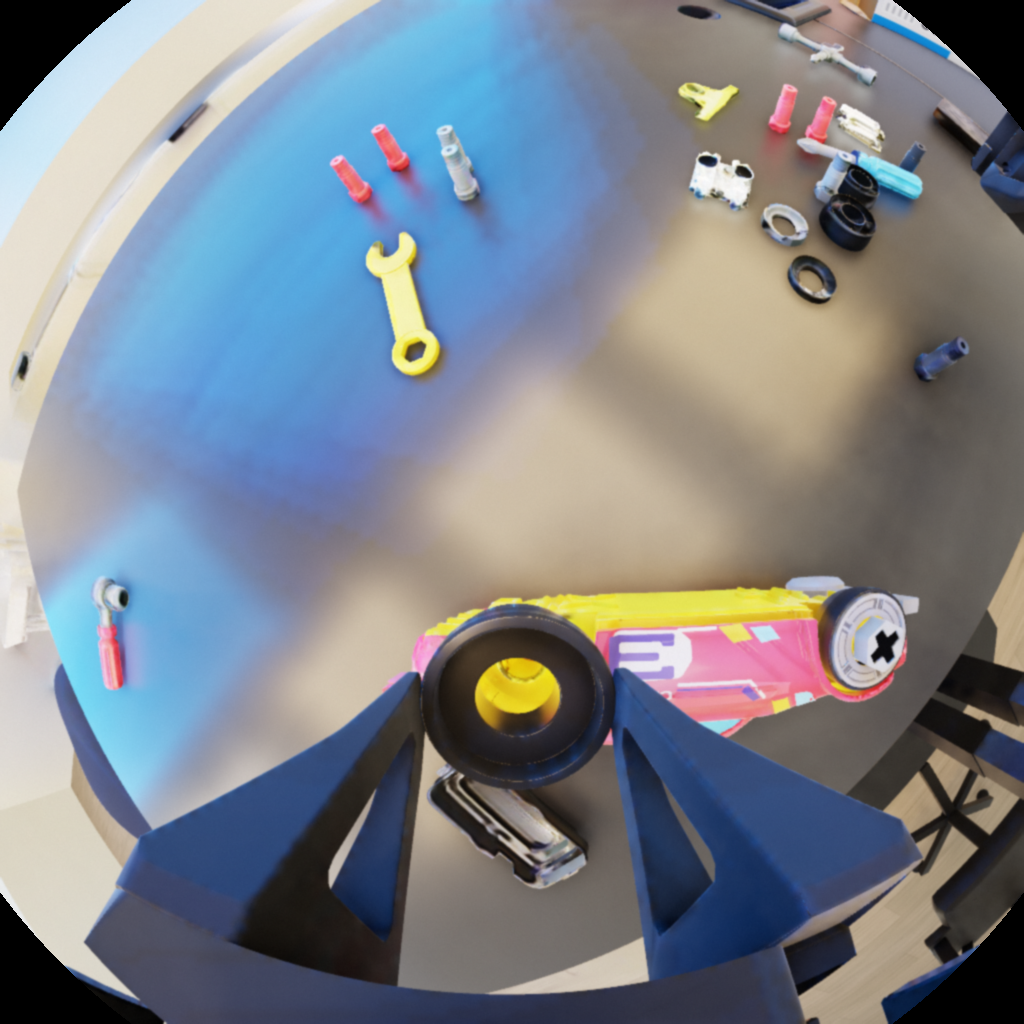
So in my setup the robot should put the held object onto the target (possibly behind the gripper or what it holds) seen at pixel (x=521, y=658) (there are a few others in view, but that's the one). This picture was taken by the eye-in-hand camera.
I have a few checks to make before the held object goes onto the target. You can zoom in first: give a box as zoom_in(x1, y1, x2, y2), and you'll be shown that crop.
zoom_in(410, 560, 660, 810)
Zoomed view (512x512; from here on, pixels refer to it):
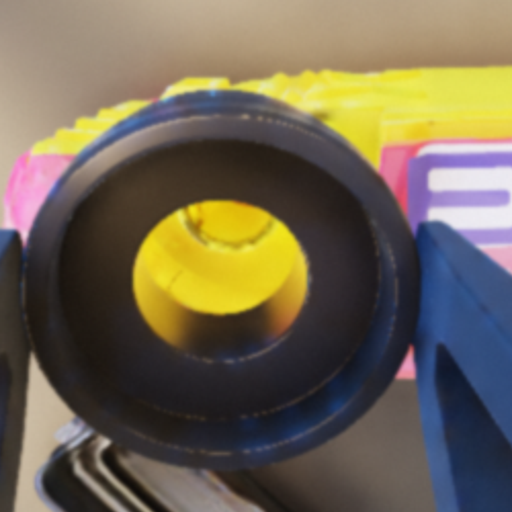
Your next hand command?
Swing the held object's back end 11° left, pivoting on its leading end. Shift the held object 6.1 mm left and 4.9 mm toward the bottom of the picture. Then slide it straight on.
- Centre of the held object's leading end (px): [219, 243]
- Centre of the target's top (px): [228, 202]
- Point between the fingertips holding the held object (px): [219, 269]
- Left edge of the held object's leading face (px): [60, 240]
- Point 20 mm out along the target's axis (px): [206, 232]
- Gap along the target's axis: 40.5 mm
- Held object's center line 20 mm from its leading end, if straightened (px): [187, 292]
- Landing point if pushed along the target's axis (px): [261, 178]
